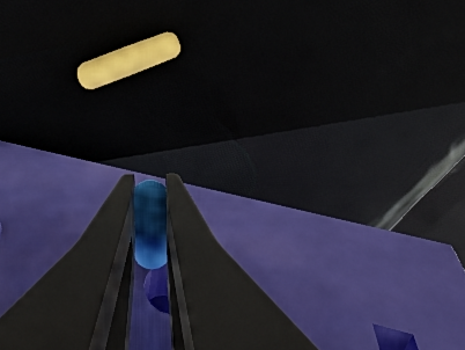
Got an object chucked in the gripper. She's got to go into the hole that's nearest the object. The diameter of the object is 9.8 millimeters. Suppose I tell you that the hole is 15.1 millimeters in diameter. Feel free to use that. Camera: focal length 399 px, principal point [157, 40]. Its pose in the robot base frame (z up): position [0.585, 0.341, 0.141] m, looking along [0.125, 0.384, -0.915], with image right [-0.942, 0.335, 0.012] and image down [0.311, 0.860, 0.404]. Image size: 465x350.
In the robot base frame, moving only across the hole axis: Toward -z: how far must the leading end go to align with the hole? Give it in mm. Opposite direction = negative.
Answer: -1.0
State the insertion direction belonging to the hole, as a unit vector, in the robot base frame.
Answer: [0.43, 0.90, 0.00]
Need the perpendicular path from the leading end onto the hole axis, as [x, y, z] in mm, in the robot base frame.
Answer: [-5.6, 2.7, 1.0]
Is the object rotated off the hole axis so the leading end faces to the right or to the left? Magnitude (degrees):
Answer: 7° right
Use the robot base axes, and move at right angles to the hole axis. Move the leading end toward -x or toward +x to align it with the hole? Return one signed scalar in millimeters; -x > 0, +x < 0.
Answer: 5.6
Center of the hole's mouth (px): [170, 287]
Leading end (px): [152, 256]
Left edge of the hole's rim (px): [144, 281]
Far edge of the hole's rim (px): [173, 263]
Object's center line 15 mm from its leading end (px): [150, 217]
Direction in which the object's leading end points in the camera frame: [0.03, 0.91, 0.42]
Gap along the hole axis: 10.8 mm
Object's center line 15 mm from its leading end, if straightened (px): [157, 217]
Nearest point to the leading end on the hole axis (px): [174, 261]
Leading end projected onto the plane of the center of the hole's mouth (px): [148, 282]
